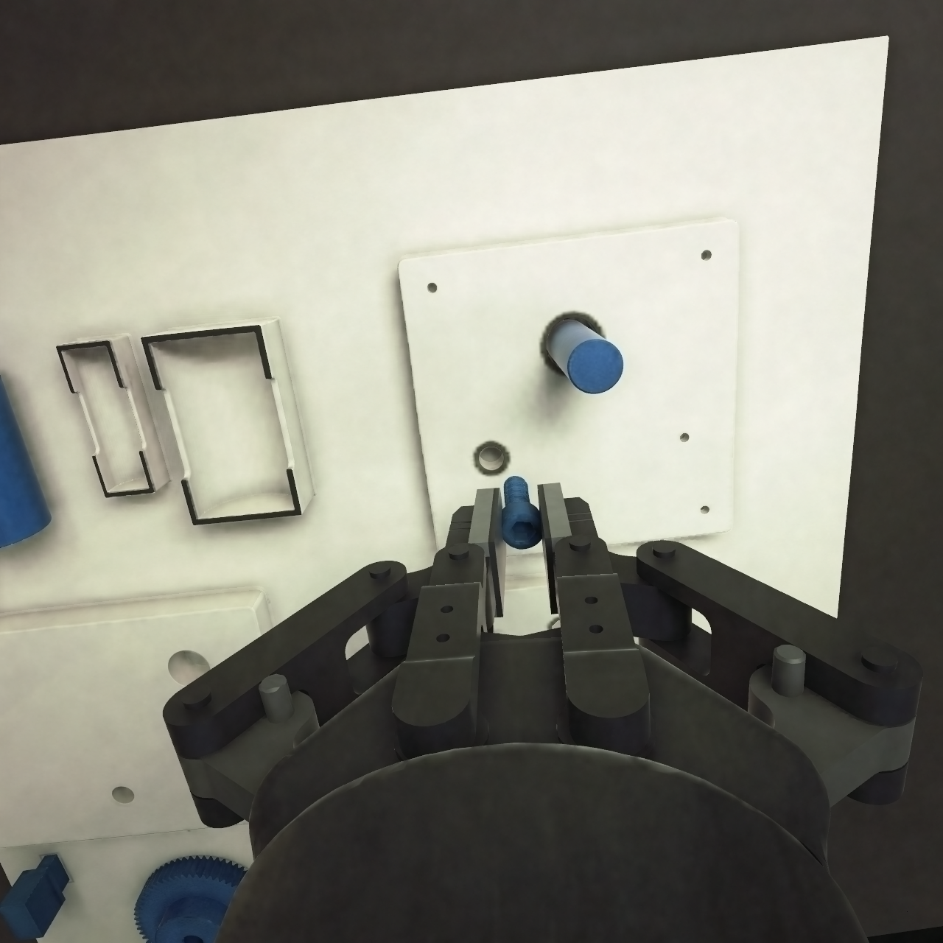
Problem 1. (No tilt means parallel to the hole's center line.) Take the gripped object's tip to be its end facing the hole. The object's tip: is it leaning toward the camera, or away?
toward
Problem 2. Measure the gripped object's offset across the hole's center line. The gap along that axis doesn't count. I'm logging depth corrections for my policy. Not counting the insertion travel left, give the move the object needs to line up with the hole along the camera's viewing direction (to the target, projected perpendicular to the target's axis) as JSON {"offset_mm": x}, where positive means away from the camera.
{"offset_mm": -3.0}
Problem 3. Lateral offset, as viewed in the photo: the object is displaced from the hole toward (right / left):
Right
